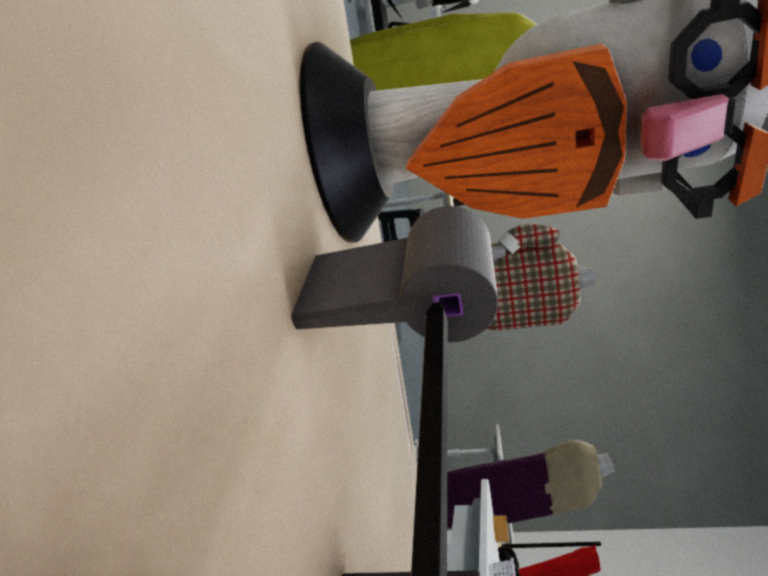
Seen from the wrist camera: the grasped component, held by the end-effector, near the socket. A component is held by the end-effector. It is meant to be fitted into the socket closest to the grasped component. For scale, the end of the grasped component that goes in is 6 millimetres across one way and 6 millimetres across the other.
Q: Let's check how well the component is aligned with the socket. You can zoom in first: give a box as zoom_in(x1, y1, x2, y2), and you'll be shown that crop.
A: zoom_in(380, 270, 480, 370)
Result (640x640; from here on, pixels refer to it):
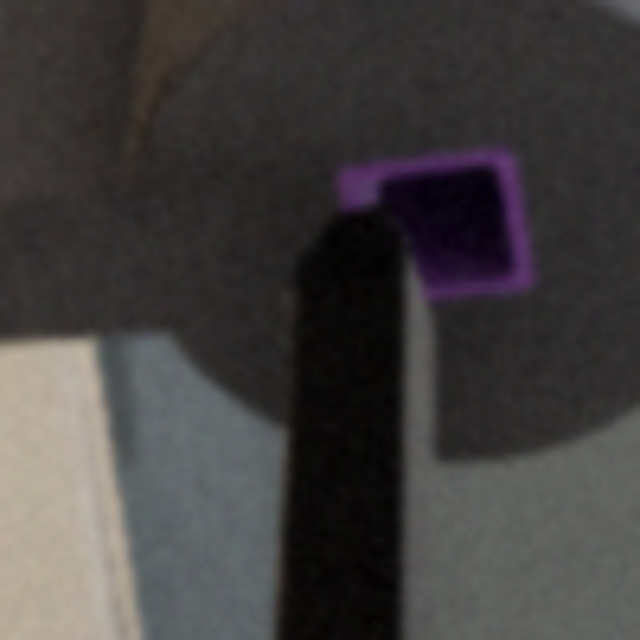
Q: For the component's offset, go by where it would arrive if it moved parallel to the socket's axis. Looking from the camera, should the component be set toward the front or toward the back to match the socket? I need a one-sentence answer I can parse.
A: It should be set toward the back.
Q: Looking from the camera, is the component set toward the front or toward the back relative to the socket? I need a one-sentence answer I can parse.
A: It is set toward the front.
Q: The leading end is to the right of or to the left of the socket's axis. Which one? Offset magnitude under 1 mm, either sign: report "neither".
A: left
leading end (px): [366, 226]
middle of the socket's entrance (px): [436, 228]
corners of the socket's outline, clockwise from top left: [355, 180], [497, 163], [516, 276], [378, 292]
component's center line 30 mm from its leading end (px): [354, 628]
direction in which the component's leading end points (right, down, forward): [0.10, -0.59, 0.80]
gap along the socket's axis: 0.002 m
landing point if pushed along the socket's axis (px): [367, 202]
